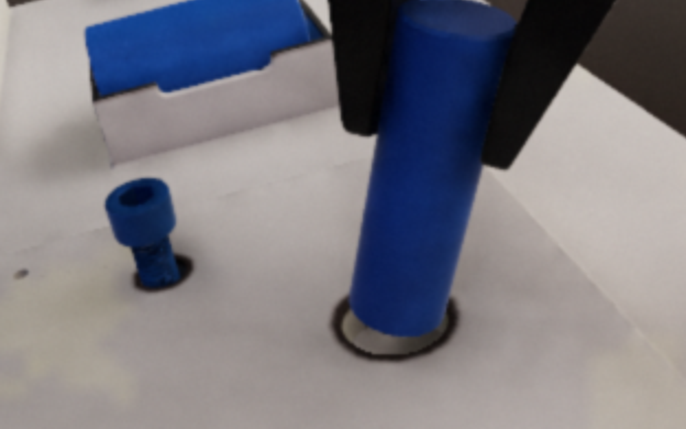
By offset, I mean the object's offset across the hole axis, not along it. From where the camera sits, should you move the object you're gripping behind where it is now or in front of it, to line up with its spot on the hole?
Behind
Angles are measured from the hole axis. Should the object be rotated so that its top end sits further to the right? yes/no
no
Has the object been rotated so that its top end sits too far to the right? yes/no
yes
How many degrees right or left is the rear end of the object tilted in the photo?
14.6° right.
